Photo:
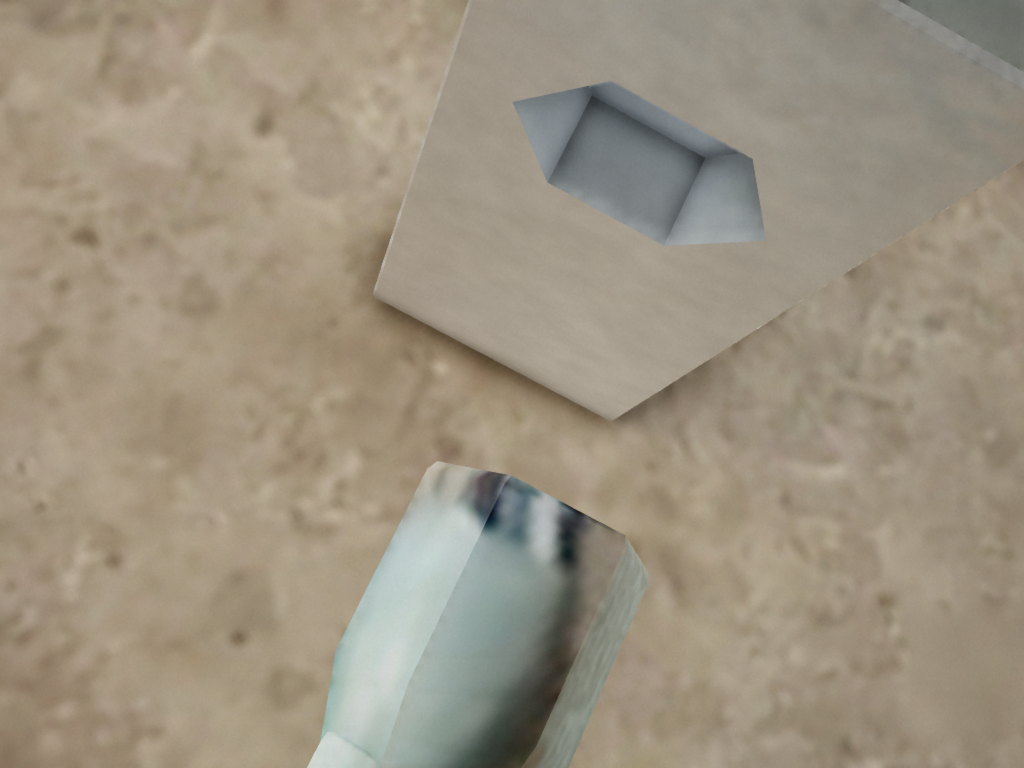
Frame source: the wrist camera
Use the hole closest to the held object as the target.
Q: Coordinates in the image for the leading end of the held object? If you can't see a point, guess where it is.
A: (544, 516)

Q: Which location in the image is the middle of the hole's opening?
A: (640, 171)

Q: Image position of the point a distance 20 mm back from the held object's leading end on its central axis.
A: (461, 685)

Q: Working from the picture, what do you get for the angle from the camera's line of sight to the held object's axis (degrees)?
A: 79°

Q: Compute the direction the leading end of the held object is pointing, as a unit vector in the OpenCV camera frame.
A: [0.44, -0.85, 0.28]

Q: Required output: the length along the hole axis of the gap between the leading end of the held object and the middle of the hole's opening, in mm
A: 35.7 mm

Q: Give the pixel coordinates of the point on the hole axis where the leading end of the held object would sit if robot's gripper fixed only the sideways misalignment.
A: (496, 466)

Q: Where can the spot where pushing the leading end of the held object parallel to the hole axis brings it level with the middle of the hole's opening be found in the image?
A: (672, 242)

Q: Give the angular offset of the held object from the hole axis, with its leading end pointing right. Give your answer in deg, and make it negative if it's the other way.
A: 1

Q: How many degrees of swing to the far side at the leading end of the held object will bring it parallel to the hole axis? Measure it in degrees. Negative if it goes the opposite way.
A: -1

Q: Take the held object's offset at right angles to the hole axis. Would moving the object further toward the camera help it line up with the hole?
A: Yes

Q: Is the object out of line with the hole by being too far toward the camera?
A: No

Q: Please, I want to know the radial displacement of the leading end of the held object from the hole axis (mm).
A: 14.3 mm
